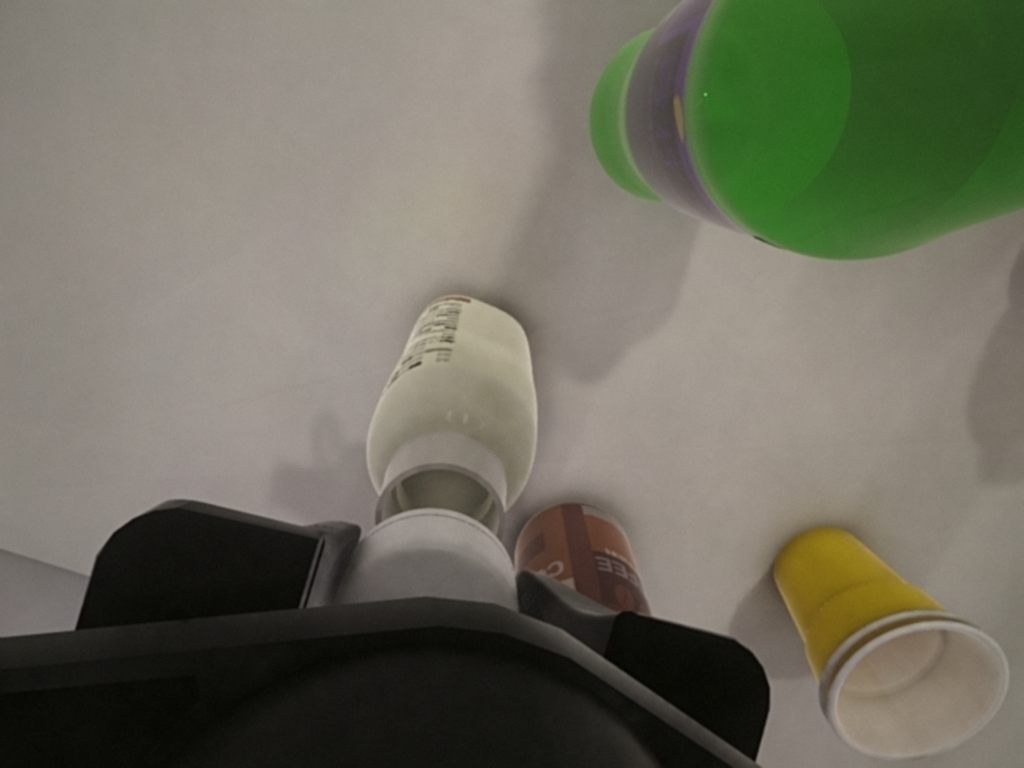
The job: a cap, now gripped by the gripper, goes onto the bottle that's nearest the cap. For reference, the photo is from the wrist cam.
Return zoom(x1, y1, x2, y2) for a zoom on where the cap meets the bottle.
zoom(270, 360, 620, 710)
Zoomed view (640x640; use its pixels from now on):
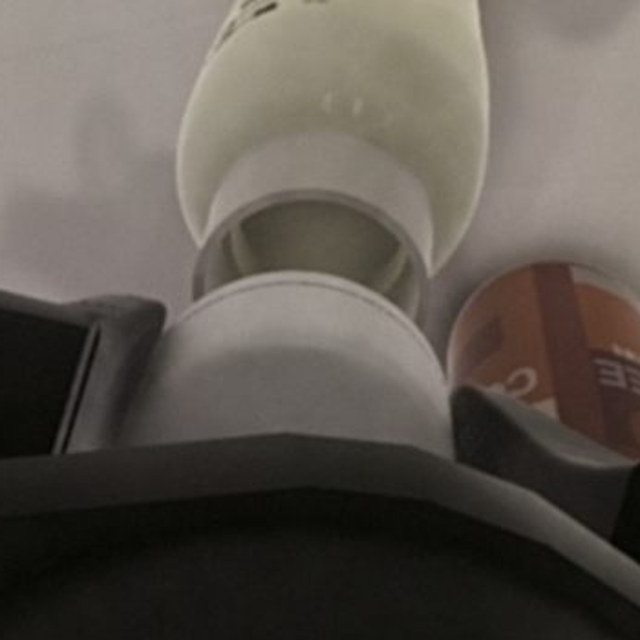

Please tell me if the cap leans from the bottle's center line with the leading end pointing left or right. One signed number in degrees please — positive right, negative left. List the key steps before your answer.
Leading end at (292, 421)
10 mm back along its center line: (287, 462)
If it were straight, that would be at (284, 477)
The difference has a component of 1.5 px right
At about 8.68 px/mm, that's 1.5 / 8.68 = 0.2 mm
Its rear end leans asin(0.2 / 10) = 1° that way, so its leading end points left
Answer: -1

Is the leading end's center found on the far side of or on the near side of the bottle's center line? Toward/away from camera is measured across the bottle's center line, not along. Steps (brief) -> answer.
Leading end at (292, 421), bottle at (311, 294)
Gap along the axis ≈ 21.7 mm
Pushed straight on, it lands at (307, 321)
Its miss has a component of 27.0 px to the far side
Scale that way ≈ 6.1 px/mm
Offset = 27.0 / 6.1 = 4.4 mm
Answer: far side

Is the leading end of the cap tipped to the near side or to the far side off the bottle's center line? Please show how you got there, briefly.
If it were straight, the cap would be seen about 39° from end-on
It's seen about 27° from end-on
Its rear end leans 39 - 27 = 12° to the near side, so its leading end points to the far side
Answer: far side

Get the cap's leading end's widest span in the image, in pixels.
316

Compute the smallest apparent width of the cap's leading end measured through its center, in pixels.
292

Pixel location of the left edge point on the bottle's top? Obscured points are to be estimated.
(191, 278)

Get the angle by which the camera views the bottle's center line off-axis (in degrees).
33

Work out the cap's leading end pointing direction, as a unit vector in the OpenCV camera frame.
[-0.07, -0.16, 0.98]

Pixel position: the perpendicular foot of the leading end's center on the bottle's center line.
(296, 392)
